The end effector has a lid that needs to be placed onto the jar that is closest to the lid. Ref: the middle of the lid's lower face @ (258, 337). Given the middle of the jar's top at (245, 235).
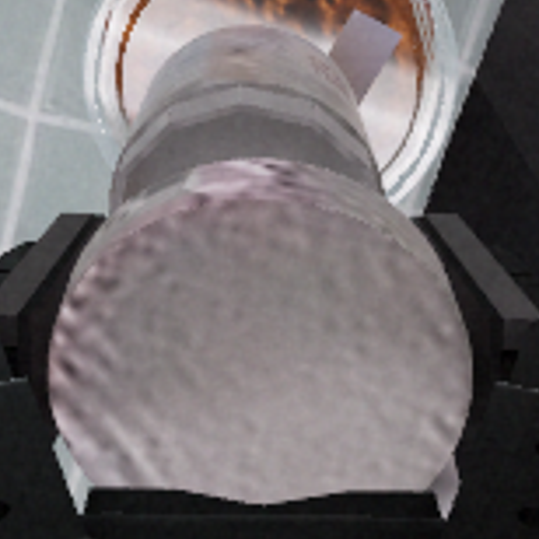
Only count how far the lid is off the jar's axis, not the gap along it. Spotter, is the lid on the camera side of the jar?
Yes
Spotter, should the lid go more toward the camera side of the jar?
No
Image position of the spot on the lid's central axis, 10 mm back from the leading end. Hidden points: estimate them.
(258, 385)
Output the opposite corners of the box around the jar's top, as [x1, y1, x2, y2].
[107, 105, 386, 354]
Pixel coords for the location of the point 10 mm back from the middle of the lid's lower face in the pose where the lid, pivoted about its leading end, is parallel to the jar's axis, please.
(257, 386)
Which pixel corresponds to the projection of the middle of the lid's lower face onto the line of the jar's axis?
(242, 354)
